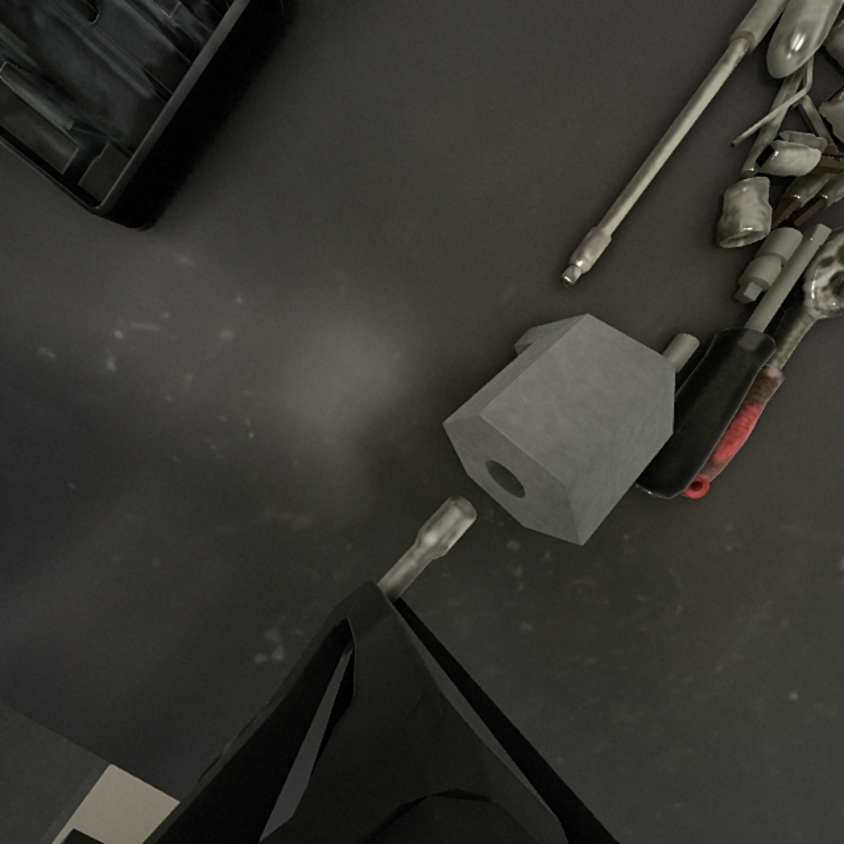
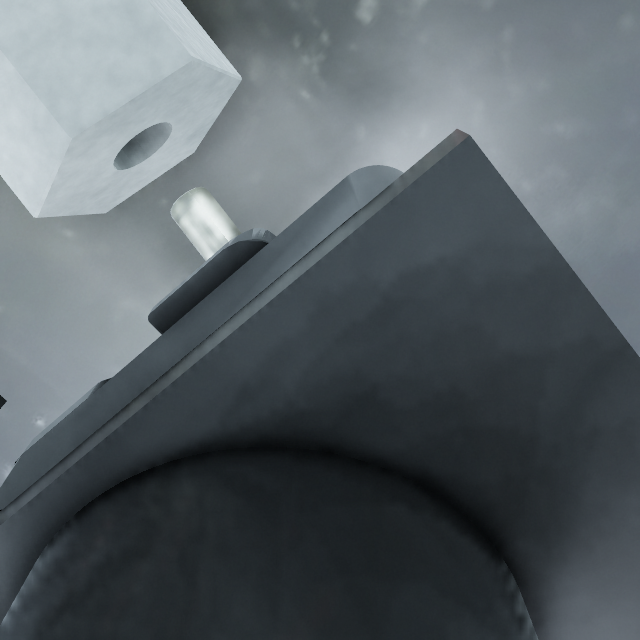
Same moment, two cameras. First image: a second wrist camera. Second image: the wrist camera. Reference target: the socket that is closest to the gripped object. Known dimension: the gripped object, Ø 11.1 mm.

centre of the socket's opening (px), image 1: x=504, y=478
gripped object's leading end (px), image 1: x=465, y=504
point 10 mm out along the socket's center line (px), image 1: x=485, y=499
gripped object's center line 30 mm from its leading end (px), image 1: x=403, y=573
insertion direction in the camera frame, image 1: [0.73, -0.62, 0.29]
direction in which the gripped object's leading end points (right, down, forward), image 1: [0.69, -0.63, 0.35]
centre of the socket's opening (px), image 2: x=143, y=146
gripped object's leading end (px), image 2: x=186, y=199
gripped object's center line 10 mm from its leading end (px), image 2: x=210, y=230
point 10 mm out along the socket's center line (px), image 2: x=169, y=179
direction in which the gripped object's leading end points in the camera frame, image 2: [-0.61, -0.78, 0.08]
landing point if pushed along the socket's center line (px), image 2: x=148, y=151
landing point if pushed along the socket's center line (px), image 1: x=494, y=475
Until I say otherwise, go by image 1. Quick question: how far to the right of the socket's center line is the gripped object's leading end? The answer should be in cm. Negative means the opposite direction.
-0.33
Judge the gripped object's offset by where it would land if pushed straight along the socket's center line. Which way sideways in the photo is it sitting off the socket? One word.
left
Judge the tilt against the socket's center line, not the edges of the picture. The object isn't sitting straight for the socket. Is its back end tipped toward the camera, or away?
Toward
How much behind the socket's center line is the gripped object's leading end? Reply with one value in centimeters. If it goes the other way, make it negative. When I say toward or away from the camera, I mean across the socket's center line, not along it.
+0.40
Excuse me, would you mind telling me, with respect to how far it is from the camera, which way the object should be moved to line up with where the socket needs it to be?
Nearer the camera
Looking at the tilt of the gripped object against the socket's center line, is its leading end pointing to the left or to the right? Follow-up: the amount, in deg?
left, 2°
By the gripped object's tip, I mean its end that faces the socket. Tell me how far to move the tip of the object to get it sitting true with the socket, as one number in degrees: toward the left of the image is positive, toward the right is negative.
-2°
